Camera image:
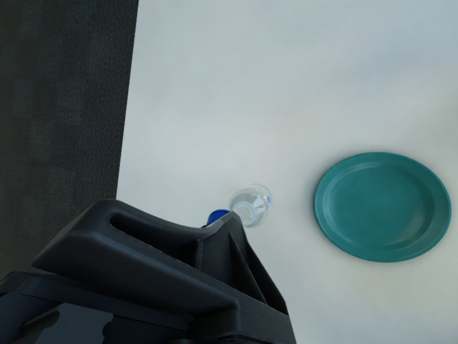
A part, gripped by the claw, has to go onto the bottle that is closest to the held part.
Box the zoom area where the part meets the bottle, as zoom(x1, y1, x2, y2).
zoom(180, 170, 280, 270)
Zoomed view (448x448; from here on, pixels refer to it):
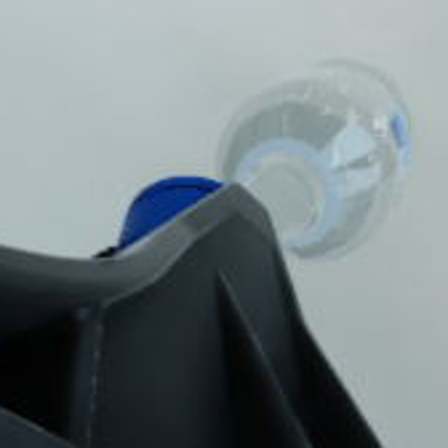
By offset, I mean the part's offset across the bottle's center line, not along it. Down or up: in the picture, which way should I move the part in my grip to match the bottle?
down
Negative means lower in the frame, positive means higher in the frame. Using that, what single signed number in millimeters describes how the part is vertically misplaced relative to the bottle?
+7.5 mm
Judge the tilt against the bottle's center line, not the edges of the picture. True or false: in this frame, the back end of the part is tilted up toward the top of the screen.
False
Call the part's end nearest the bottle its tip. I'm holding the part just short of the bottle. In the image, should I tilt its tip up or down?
Down
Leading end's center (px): (194, 231)
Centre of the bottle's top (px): (274, 205)
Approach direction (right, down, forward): [0.32, -0.02, 0.95]
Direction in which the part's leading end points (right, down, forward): [0.11, -0.43, 0.90]
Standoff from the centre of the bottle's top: 48.0 mm
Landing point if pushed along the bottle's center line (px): (255, 176)
